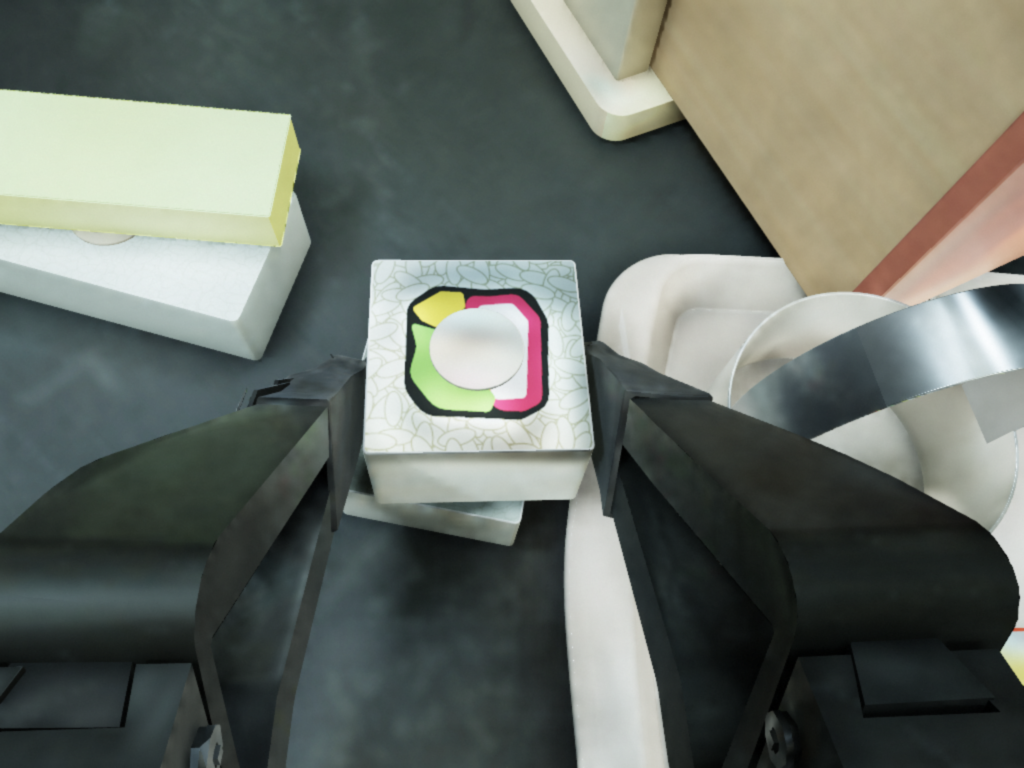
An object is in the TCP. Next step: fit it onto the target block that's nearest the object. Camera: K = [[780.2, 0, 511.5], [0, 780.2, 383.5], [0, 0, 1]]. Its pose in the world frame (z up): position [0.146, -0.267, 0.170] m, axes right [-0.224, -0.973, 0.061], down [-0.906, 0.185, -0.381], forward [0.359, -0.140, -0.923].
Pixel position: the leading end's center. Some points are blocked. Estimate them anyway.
(474, 410)
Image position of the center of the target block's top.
(443, 415)
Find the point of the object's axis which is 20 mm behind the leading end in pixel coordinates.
(476, 358)
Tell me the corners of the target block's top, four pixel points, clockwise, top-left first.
(372, 316), (552, 350), (521, 524), (323, 486)
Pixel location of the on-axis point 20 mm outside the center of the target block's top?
(440, 376)
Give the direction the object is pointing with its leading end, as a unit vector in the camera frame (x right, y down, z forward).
[-0.06, 0.48, 0.88]
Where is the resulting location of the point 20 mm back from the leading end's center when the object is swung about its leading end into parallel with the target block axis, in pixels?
(476, 370)
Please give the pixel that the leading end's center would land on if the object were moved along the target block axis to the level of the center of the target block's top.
(474, 417)
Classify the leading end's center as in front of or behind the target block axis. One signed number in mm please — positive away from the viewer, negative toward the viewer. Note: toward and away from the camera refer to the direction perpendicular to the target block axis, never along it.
-0.3
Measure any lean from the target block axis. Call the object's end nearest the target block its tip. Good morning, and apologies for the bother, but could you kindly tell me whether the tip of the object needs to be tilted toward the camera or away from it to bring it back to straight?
Away
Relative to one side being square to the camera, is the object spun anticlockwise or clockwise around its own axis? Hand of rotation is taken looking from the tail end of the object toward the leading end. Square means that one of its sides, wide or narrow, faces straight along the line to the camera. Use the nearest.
Anticlockwise
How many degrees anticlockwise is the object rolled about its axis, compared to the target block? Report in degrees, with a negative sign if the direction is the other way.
13
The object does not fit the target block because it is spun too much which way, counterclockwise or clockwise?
counterclockwise
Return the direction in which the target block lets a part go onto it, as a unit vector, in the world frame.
[0.00, 0.00, -1.00]
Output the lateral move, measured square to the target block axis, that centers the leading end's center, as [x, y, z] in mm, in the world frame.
[1.5, 6.0, 0.0]
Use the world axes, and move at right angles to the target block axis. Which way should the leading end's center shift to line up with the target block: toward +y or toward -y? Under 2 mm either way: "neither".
+y
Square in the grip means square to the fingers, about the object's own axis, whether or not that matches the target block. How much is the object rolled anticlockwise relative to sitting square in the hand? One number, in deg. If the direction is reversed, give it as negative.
1
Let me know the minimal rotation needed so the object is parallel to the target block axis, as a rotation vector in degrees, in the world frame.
[-1, -6, 0]
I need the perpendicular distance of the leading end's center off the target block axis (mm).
6.2 mm
